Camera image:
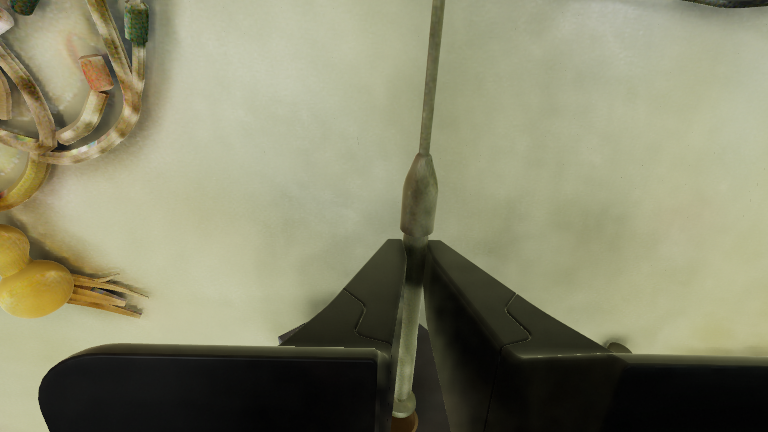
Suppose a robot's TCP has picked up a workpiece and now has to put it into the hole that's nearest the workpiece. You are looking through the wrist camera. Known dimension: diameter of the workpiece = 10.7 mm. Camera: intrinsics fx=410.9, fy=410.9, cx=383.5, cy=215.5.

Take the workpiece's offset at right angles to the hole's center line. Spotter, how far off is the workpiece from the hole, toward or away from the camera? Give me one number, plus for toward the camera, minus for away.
-4.3 mm
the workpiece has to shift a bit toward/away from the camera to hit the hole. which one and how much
toward, 4.3 mm
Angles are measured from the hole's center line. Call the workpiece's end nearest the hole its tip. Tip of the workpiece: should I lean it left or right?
Right.
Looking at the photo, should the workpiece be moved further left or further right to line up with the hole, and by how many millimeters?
Further left, 1.3 mm
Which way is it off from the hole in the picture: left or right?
Right
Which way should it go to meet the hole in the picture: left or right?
Left
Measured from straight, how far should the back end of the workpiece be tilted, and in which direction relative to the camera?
3°, away from the camera
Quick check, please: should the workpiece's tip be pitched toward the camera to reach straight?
Yes
